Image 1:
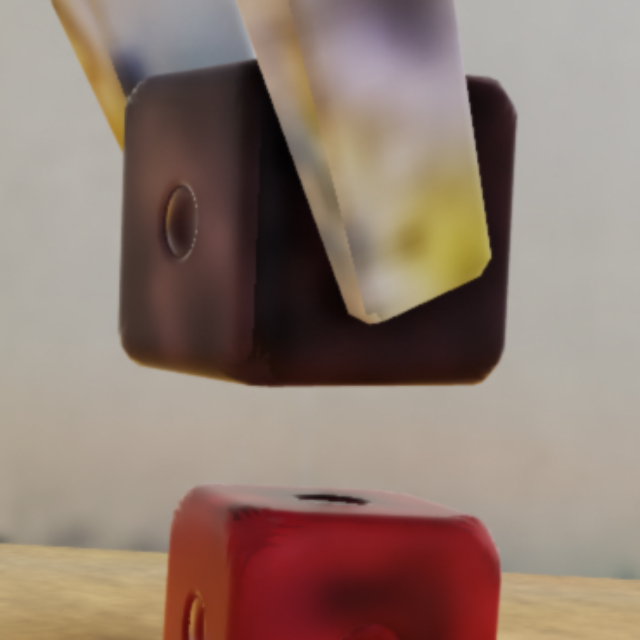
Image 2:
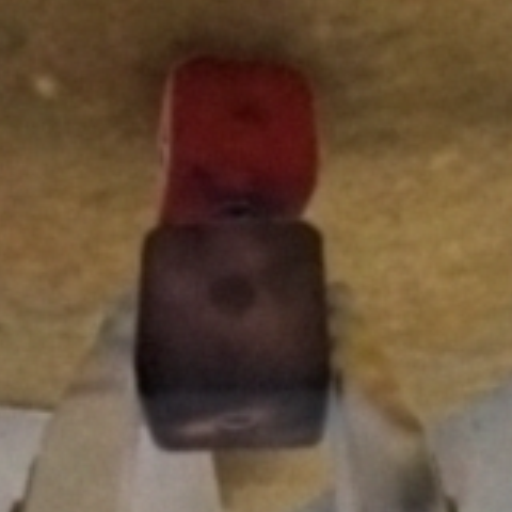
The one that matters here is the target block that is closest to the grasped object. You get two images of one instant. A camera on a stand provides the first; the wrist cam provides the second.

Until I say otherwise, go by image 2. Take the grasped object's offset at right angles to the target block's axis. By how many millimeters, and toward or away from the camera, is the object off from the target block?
5 mm toward the camera.
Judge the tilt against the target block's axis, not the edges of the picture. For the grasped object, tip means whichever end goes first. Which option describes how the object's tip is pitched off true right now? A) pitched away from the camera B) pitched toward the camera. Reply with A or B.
A
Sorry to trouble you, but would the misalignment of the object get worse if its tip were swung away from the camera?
Yes
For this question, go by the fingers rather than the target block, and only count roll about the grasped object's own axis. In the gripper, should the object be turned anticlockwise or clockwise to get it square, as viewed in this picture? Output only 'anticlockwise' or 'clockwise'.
clockwise
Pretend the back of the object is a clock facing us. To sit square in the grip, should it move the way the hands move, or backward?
It should move the way the hands move, 3°.
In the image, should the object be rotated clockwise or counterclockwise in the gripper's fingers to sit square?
clockwise
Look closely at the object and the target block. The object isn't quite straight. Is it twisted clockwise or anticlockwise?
anticlockwise
